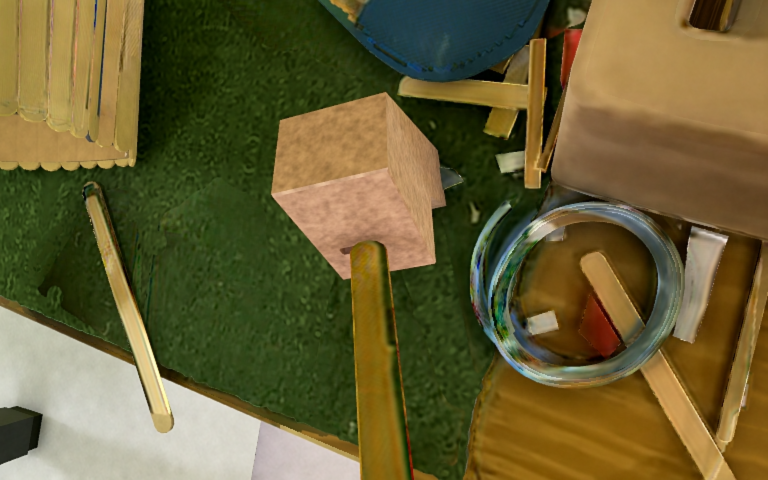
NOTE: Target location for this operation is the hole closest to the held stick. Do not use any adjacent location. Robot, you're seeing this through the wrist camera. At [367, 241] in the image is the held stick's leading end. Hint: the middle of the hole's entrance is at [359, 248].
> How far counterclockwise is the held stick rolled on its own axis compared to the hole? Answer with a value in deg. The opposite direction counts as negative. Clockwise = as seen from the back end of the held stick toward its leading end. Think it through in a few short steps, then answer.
Across its leading end, its midline runs from [354, 242] to [380, 240]
Matched to the hole, that would run from [355, 245] to [380, 237]
So it's rolled about 17° clockwise
Final answer: -17
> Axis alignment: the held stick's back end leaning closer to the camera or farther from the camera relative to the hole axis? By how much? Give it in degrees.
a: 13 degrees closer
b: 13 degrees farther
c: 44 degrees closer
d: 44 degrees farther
a
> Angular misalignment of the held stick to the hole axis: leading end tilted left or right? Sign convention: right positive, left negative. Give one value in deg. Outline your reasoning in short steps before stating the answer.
Leading end at [367, 241]
50 mm back along its center line: [382, 419]
If it were straight, that would be at [367, 438]
The difference has a component of 13.4 px right
At about 4.84 px/mm, that's 13.4 / 4.84 = 2.8 mm
Its back end leans asin(2.8 / 50) = 3° that way, so its leading end points left
Final answer: -3
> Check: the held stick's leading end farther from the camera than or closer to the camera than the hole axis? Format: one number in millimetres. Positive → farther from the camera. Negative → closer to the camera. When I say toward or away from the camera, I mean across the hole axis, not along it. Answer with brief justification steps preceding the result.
Leading end at [367, 241], hole at [359, 248]
Gap along the axis ≈ 2.7 mm
Pushed straight in, it lands at [367, 233]
Its miss has a component of 15.3 px closer to the camera
Scale that way ≈ 1.94 px/mm
Offset = 15.3 / 1.94 = 7.9 mm
Final answer: -7.9
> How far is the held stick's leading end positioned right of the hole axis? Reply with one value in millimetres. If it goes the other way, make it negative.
2.2
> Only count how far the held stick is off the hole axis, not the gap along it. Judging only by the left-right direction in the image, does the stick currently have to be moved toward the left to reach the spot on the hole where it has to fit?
Yes
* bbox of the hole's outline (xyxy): [339, 242, 380, 254]
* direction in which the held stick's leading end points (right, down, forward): [-0.08, -0.70, 0.71]
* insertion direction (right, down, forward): [-0.02, -0.85, 0.53]
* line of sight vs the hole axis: 59 degrees
